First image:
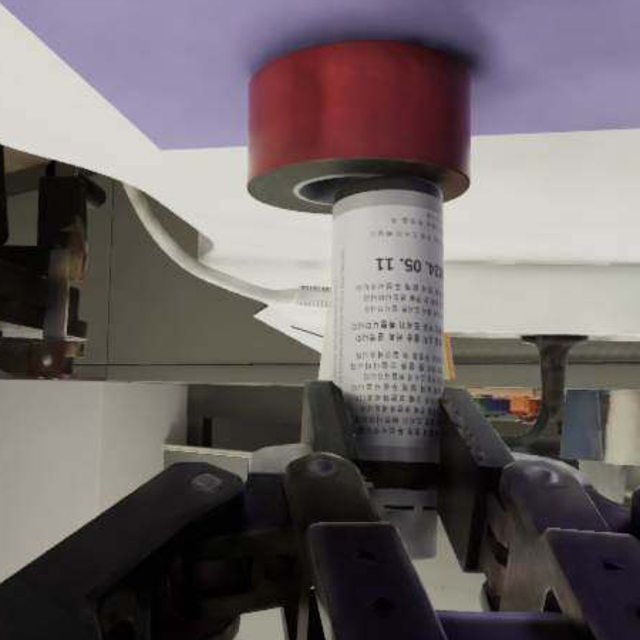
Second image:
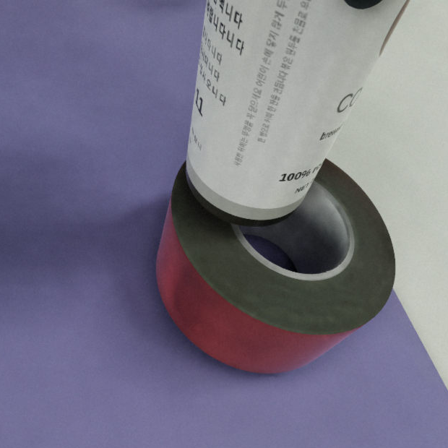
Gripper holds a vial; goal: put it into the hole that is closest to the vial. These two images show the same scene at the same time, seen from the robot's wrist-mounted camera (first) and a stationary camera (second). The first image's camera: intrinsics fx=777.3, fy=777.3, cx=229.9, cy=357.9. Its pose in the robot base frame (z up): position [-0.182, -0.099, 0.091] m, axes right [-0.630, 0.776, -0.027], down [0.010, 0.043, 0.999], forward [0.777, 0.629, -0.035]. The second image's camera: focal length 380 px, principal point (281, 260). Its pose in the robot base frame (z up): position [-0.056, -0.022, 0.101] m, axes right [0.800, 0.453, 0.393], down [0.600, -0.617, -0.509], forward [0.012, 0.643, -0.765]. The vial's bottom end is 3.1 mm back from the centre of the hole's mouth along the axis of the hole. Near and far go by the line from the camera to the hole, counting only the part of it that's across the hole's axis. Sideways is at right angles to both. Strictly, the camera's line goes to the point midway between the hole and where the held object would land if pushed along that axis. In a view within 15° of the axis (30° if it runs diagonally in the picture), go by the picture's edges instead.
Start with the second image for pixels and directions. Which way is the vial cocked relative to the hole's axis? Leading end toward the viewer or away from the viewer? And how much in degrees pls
away, 3.7 degrees
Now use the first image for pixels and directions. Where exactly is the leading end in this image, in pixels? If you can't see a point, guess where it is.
(387, 192)
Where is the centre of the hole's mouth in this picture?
(356, 191)
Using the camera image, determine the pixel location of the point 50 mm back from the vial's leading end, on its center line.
(385, 419)
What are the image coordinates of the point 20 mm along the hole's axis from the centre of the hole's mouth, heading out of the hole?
(354, 275)
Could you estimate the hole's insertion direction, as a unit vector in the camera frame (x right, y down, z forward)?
[0.03, -1.00, 0.04]
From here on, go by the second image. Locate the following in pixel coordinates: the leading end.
(245, 183)
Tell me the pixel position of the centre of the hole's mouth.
(294, 218)
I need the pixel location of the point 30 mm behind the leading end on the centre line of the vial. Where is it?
(292, 37)
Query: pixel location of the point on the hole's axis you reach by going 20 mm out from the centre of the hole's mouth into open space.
(342, 151)
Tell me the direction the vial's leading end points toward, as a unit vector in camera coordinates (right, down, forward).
[-0.30, 0.50, 0.81]
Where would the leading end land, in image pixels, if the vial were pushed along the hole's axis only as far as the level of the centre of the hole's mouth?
(240, 192)
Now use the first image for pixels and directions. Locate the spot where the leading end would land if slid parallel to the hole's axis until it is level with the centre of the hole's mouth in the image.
(387, 178)
